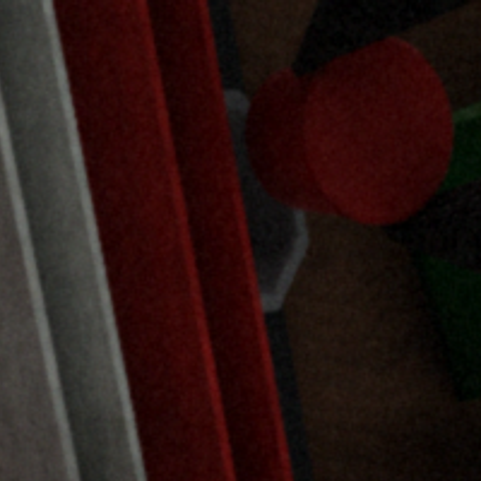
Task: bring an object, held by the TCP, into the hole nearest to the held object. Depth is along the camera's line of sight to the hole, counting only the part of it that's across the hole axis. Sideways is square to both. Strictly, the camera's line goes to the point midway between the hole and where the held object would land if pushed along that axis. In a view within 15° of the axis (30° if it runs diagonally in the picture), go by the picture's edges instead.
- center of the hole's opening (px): [230, 203]
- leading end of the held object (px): [303, 138]
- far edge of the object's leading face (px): [359, 125]

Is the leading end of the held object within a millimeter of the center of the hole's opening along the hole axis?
no
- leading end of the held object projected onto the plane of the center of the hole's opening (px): [194, 171]

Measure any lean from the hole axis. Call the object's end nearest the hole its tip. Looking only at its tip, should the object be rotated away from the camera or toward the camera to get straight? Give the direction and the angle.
Toward the camera, 17°

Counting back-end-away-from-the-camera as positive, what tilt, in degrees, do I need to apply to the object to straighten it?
17 degrees

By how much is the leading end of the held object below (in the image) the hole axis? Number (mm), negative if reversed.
-9.5

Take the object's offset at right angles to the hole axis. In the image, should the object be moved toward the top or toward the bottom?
Bottom

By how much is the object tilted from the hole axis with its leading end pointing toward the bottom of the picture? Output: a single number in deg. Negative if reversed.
-5

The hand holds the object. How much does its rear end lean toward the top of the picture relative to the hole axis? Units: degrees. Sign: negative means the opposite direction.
-5

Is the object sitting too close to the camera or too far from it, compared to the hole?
Too close

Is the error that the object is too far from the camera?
No
